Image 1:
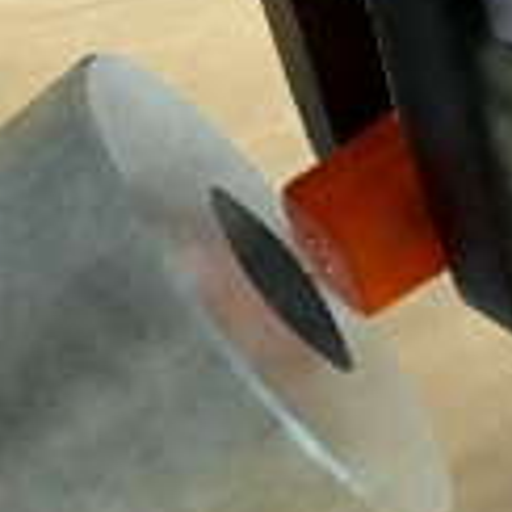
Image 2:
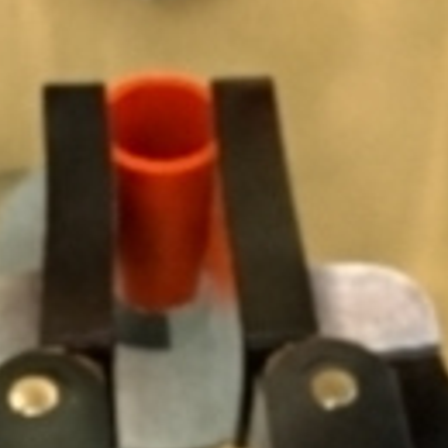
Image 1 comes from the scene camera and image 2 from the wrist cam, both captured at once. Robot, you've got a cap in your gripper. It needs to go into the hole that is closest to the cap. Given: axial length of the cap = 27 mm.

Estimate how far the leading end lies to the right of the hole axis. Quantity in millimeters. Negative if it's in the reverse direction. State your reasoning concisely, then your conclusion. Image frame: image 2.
Leading end at (158, 279), hole at (150, 291)
Gap along the axis ≈ 3.2 mm
Pushed straight in, it lands at (150, 287)
Its miss has a component of 0.3 px to the right
Scale that way ≈ 8.09 px/mm
Offset = 0.3 / 8.09 = 0.0 mm
=> 0.0

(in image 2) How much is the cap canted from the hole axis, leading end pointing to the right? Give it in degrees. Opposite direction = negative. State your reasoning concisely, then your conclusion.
Leading end at (158, 279)
20 mm back along its center line: (160, 167)
If it were straight, that would be at (213, 220)
The difference has a component of 48.6 px to the left
At about 8.89 px/mm, that's 48.6 / 8.89 = 5.5 mm
Its back end leans asin(5.5 / 20) = 16° that way, so its leading end points to the right
=> 16

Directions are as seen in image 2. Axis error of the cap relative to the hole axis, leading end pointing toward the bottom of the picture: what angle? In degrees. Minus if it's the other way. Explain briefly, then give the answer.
Leading end at (158, 279)
20 mm back along its center line: (160, 167)
If it were straight, that would be at (213, 220)
The difference has a component of 52.1 px toward the top of the picture
At about 8.23 px/mm, that's 52.1 / 8.23 = 6.3 mm
Its back end leans asin(6.3 / 20) = 18° that way, so its leading end points toward the bottom of the picture
=> 18
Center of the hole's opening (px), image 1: (282, 277)
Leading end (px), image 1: (321, 255)
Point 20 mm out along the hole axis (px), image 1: (506, 108)
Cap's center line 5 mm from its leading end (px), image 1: (376, 220)
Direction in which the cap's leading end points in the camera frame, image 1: [-0.81, 0.52, -0.26]
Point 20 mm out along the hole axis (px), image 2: (203, 234)
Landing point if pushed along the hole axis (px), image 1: (286, 282)

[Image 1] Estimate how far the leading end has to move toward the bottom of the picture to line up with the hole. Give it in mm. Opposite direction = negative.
-0.4

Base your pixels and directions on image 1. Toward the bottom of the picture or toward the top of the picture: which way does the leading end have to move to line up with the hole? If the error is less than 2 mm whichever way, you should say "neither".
neither
